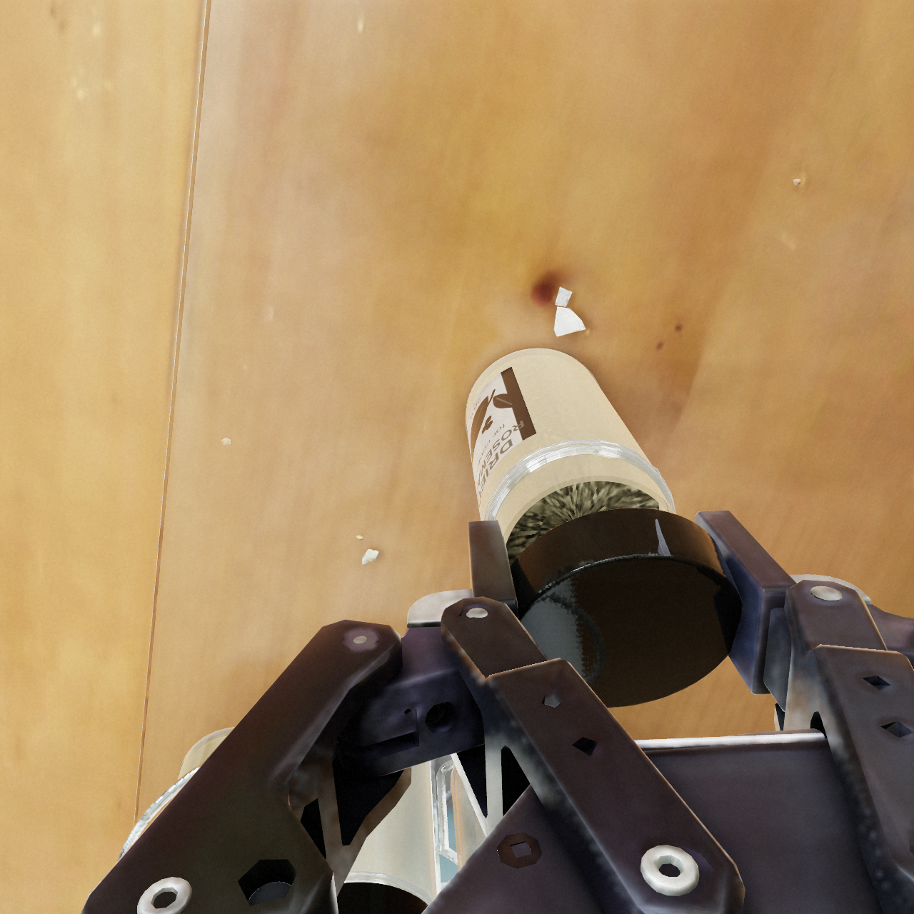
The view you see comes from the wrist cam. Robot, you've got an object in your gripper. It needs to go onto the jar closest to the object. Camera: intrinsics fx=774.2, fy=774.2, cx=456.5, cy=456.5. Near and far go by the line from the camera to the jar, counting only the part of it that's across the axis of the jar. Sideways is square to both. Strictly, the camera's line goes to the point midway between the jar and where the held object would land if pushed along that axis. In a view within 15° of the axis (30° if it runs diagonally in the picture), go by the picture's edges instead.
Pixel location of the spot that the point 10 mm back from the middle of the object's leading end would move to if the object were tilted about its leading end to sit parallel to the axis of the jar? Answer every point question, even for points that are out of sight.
(623, 619)
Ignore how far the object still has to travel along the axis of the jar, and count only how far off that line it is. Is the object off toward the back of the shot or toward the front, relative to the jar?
Toward the back
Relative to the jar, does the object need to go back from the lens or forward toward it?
Forward toward the lens, 3 mm.
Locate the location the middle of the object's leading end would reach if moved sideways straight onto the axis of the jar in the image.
(598, 580)
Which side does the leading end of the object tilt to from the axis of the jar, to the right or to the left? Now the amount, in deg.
5° right
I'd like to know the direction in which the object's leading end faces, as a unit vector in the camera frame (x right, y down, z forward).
[-0.06, -0.62, 0.79]
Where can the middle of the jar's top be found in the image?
(591, 561)
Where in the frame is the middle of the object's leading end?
(611, 590)
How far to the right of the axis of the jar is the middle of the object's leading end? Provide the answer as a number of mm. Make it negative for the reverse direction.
2
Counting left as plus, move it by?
2 mm
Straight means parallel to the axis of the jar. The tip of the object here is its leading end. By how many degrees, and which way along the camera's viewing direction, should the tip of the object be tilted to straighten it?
14° away from the camera
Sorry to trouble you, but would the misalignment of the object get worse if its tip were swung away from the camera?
No
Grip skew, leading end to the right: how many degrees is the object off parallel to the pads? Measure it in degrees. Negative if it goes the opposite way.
-2
